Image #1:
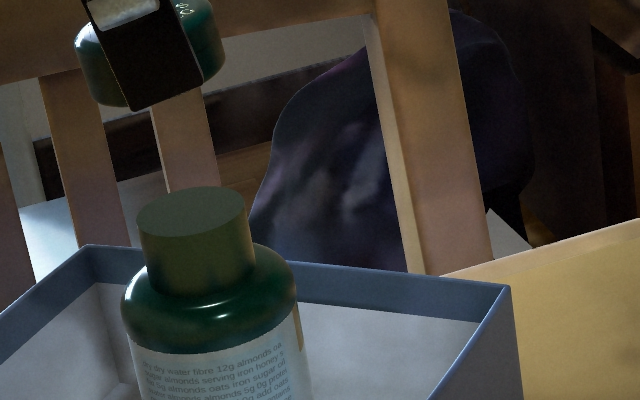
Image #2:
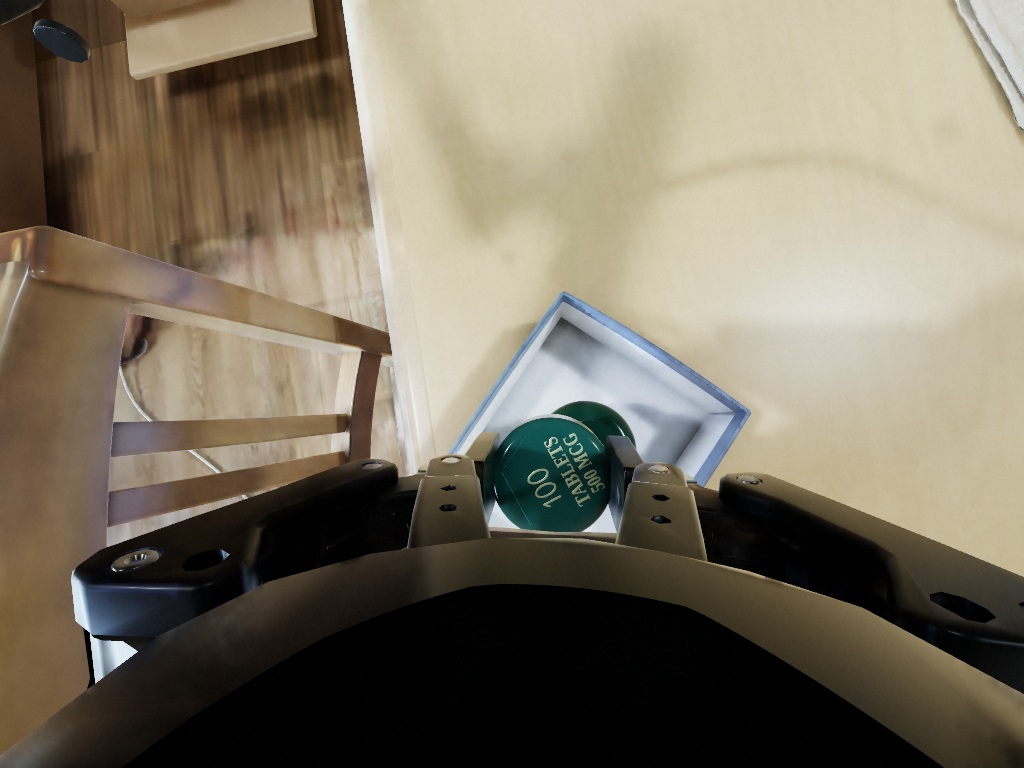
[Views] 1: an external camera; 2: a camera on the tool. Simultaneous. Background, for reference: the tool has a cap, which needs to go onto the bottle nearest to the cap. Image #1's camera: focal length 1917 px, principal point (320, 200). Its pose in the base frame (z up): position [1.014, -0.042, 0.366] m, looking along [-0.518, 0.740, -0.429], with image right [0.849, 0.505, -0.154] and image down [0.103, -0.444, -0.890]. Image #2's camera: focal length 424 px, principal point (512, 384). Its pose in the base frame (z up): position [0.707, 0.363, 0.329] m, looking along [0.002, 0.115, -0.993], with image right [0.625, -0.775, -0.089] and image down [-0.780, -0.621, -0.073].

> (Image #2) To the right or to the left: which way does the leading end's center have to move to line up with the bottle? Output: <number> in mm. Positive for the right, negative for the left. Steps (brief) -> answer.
Leading end at (551, 467), bottle at (590, 455)
Gap along the axis ≈ 34.7 mm
Pushed straight on, it lands at (551, 458)
Its miss has a component of 38.8 px to the left
Scale that way ≈ 2.27 px/mm
Offset = 38.8 / 2.27 = 17.1 mm
=> +17.1
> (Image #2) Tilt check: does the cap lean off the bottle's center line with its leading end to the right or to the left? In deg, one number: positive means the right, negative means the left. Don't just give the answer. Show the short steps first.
Leading end at (551, 467)
10 mm back along its center line: (551, 474)
If it were straight, that would be at (552, 471)
The difference has a component of 0.5 px to the left
At about 2.94 px/mm, that's 0.5 / 2.94 = 0.2 mm
Its back end leans asin(0.2 / 10) = 1° that way, so its leading end points to the right
=> +1
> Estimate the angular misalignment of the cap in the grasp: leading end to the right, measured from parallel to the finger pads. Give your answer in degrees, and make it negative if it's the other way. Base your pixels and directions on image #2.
0
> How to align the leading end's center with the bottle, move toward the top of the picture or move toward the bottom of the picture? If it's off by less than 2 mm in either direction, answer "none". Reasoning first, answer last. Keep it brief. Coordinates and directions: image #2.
Leading end at (551, 467), bottle at (590, 455)
Gap along the axis ≈ 34.7 mm
Pushed straight on, it lands at (551, 458)
Its miss has a component of 2.7 px toward the bottom of the picture
Scale that way ≈ 2.27 px/mm
Offset = 2.7 / 2.27 = 1.2 mm
=> none
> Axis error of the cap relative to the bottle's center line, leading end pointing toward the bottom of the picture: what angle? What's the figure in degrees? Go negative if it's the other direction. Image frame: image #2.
-5
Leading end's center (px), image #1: (158, 77)
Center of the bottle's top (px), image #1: (190, 210)
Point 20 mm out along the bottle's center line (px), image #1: (177, 146)
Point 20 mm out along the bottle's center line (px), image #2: (595, 460)
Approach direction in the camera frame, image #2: [0.09, 0.07, 0.99]
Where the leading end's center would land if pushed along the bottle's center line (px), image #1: (181, 187)
